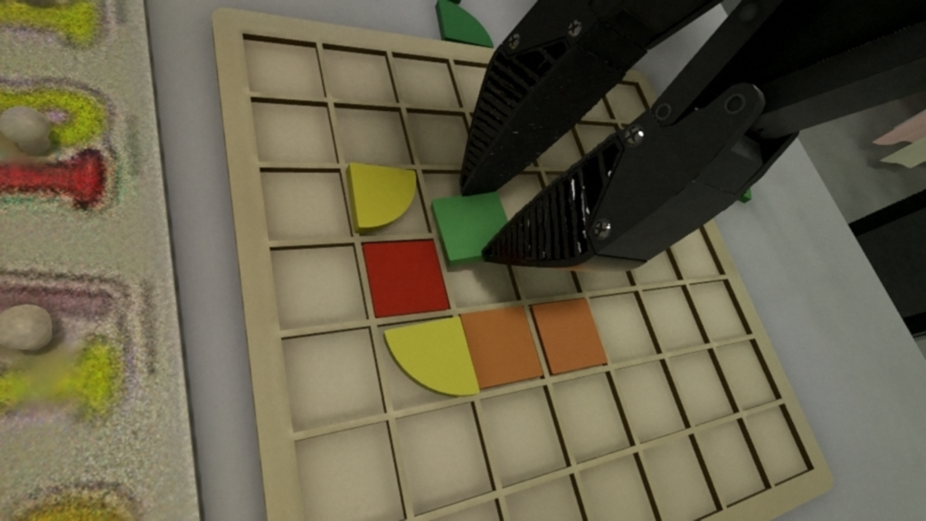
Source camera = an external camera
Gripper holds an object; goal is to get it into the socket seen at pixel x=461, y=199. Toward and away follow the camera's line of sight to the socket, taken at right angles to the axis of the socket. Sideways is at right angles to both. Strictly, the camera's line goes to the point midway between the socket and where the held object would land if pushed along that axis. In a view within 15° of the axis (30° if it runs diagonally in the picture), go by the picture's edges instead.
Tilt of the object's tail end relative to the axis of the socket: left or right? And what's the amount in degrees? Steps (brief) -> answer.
Leading end at (472, 230)
10 mm back along its center line: (477, 216)
If it were straight, that would be at (483, 218)
The difference has a component of 5.8 px left
At about 2.77 px/mm, that's 5.8 / 2.77 = 2.1 mm
Its tail end leans asin(2.1 / 10) = 12° that way, so its leading end points right
Final answer: left, 12°
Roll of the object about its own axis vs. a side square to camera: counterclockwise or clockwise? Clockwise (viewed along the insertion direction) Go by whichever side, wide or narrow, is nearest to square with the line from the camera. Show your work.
Across its leading end, its midline runs from (438, 235) to (504, 225)
Square to the camera, that would run from (439, 218) to (504, 242)
So it's rolled about 33° counterclockwise
Final answer: counterclockwise
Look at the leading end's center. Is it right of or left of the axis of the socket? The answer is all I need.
right
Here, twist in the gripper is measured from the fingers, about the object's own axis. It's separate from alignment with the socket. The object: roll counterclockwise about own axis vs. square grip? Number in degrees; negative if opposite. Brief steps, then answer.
Across its leading end, its midline runs from (438, 235) to (504, 225)
Square in the fingers, that would run from (438, 235) to (504, 225)
So it's rolled about 0°
Final answer: 0
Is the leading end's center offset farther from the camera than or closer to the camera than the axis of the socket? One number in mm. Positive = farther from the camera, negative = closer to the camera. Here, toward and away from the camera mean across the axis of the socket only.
-11.9
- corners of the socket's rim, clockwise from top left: (420, 169), (482, 170), (500, 229), (436, 233)
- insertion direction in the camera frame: [-0.39, 0.41, 0.83]
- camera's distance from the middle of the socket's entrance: 20.0 cm
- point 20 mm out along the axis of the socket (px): (482, 172)
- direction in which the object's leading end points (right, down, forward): [-0.17, 0.47, 0.86]
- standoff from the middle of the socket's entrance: 4.6 mm
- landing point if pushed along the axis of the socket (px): (467, 236)
